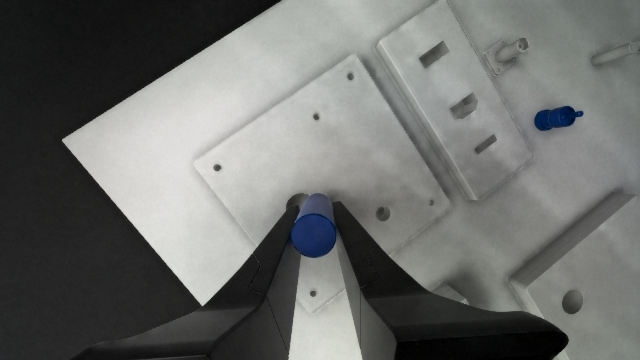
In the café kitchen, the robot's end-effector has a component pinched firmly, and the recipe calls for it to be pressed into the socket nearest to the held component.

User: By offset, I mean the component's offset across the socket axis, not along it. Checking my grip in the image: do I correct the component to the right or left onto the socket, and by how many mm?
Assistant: Left, 9.0 mm
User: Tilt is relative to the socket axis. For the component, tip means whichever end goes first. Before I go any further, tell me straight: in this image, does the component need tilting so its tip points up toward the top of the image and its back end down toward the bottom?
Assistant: No
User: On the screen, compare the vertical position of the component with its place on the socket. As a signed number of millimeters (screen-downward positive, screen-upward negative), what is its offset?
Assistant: -1.2 mm
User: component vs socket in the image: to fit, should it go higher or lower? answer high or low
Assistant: low
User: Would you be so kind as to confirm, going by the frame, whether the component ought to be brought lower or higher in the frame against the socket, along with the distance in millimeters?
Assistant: Lower, 1.2 mm
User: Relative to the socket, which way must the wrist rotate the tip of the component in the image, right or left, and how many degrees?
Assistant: Left, 9 degrees
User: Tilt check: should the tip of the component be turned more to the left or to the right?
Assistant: left
